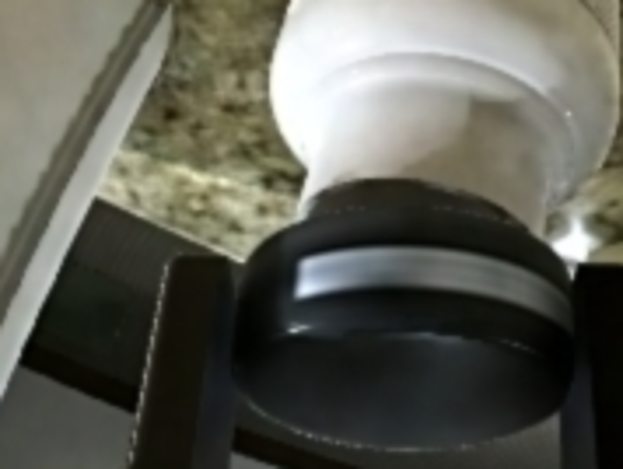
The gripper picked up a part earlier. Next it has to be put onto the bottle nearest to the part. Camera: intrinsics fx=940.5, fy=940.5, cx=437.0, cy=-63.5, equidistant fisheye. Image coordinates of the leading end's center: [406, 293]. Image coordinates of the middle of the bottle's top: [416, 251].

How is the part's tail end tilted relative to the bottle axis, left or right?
Right

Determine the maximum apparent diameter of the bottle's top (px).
250 px

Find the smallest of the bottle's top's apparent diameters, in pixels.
129 px

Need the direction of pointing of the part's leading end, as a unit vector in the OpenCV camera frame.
[0.00, -0.64, 0.77]

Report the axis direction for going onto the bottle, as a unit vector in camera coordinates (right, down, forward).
[0.14, -0.63, 0.77]

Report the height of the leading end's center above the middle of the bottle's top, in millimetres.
6.4 mm

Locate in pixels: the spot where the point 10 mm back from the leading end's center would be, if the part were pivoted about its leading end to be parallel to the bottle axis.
[393, 365]

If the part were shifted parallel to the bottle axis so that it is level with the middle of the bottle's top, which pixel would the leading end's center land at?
[414, 250]
